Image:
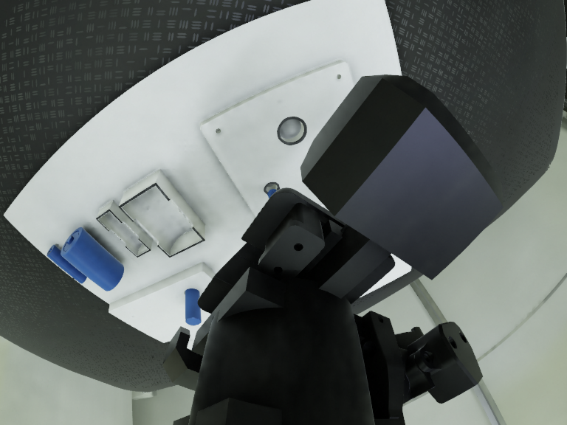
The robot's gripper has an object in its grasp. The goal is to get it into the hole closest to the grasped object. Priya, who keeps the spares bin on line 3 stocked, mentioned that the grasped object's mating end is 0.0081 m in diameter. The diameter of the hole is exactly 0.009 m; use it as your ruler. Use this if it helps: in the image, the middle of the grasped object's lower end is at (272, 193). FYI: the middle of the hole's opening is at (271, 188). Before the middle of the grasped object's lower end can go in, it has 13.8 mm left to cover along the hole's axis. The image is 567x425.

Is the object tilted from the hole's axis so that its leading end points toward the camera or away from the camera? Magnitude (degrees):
Hard to tell from this view: probably between 38.0 deg toward and 2.0 deg away. I'd look again from closer, or from another side.
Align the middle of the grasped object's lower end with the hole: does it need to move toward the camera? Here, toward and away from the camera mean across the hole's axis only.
no
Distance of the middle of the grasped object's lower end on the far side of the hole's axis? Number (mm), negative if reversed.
-5.7
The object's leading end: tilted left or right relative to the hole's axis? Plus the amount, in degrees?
Can't tell exactly from this view: probably between 21.0 deg left and 19.0 deg right. A closer look or another angle would help.
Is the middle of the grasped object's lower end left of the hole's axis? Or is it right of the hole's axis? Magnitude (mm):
left, 0.6 mm
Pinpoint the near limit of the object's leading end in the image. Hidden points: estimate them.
(271, 189)
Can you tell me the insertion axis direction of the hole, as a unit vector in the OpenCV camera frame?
[-0.24, -0.61, 0.75]
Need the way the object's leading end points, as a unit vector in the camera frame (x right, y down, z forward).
[-0.32, -0.66, 0.68]
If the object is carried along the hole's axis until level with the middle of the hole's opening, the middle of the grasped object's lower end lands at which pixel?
(269, 183)
